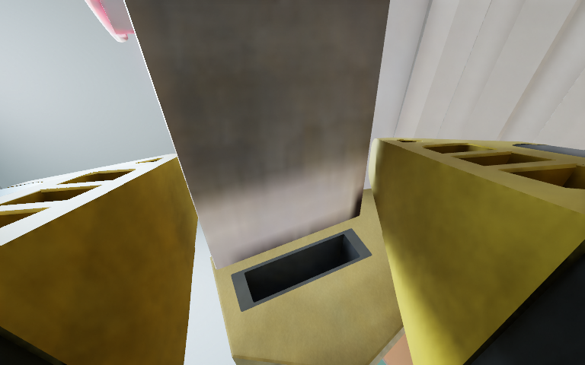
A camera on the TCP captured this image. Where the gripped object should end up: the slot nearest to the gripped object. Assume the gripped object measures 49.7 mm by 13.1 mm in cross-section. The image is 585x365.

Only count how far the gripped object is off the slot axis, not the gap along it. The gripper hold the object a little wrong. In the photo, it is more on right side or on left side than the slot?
Left side

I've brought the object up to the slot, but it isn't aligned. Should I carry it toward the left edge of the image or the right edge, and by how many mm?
The right edge, 6.1 mm

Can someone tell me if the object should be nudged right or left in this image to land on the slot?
It should be nudged right.

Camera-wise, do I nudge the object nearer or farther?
farther

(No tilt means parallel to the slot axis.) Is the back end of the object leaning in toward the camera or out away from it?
away

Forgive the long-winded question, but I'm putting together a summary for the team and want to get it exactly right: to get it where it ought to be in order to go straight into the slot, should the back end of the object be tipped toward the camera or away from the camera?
Toward
